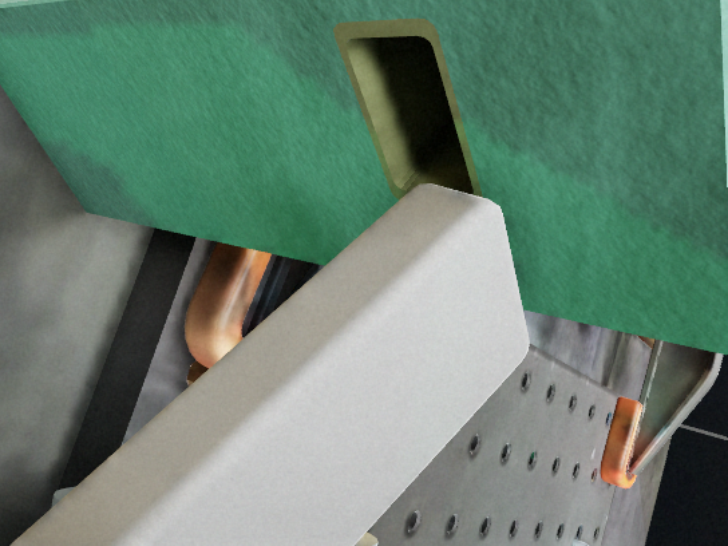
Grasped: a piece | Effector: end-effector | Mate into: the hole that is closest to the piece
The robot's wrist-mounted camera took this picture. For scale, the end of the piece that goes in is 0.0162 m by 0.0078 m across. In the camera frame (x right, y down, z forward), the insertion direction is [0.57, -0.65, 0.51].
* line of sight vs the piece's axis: 60°
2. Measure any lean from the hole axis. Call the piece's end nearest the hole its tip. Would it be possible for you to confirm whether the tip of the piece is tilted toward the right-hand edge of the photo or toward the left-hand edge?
It is tilted toward the right-hand edge.
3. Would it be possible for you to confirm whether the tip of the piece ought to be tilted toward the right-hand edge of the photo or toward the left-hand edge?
It ought to be tilted toward the left-hand edge.
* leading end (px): (485, 256)
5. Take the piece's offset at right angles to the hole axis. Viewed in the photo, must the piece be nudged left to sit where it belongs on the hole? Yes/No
Yes
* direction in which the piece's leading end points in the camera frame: [0.72, -0.59, 0.37]
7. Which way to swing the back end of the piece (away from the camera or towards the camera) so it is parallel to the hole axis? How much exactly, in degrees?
towards, 8°
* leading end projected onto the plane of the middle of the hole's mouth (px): (531, 186)
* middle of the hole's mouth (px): (411, 121)
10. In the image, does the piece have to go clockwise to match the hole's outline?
Yes.
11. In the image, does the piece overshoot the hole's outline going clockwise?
No.
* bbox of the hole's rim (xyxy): [342, 35, 475, 199]
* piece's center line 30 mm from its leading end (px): (207, 529)
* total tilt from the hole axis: 12°
